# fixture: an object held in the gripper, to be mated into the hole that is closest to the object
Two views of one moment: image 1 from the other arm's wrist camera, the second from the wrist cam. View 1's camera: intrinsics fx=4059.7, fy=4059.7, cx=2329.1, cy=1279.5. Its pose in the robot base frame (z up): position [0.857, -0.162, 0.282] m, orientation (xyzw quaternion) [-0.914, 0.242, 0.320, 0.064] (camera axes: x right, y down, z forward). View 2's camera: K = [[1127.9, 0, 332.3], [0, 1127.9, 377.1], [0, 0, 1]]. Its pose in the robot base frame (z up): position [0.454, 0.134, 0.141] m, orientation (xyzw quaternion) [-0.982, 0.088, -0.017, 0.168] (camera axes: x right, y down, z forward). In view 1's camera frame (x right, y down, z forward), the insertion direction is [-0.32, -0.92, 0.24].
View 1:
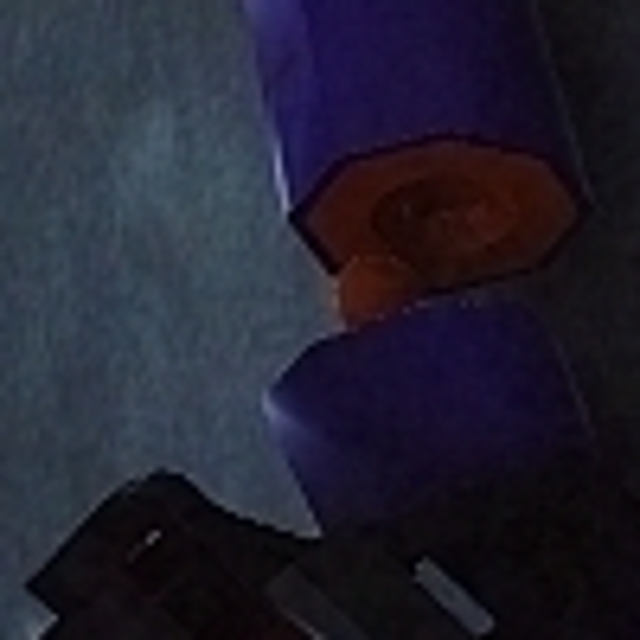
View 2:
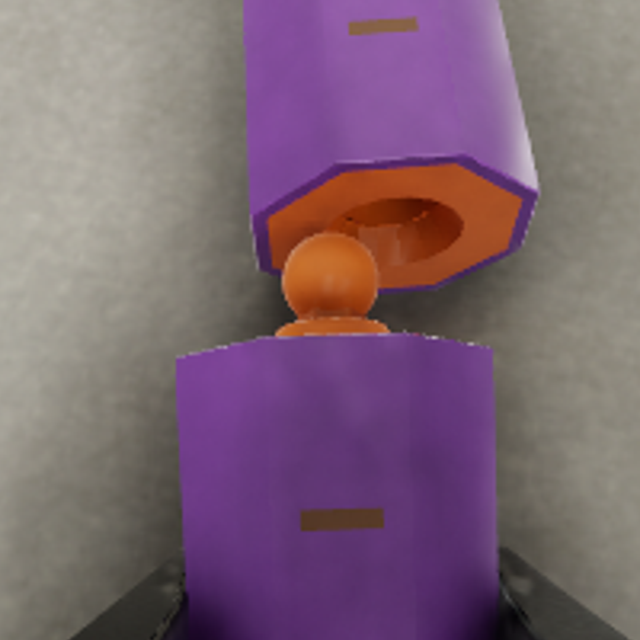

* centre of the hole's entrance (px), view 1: (443, 215)
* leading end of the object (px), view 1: (365, 261)
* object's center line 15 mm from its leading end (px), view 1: (410, 368)
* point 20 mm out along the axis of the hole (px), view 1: (477, 350)
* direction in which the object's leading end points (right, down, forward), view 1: [-0.41, -0.91, 0.04]
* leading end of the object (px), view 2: (329, 234)
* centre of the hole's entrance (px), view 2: (392, 233)
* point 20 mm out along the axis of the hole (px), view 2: (410, 386)
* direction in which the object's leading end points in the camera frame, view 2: [-0.03, -0.99, 0.15]
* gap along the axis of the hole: 0.0033 m
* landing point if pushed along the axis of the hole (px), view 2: (326, 209)
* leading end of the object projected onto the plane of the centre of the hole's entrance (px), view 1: (359, 239)
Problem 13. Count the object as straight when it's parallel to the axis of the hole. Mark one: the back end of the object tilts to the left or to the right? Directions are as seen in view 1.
right
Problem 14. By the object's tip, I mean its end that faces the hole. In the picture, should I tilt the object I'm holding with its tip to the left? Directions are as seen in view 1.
No
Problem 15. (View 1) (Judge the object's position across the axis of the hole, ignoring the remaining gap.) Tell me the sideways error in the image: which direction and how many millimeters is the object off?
Left, 10.3 mm
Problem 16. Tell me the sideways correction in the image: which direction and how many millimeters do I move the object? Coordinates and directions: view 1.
Right, 10.3 mm
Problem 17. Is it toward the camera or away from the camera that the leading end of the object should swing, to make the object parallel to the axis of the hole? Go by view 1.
away
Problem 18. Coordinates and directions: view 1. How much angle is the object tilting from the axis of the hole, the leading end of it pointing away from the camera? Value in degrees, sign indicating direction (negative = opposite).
-9
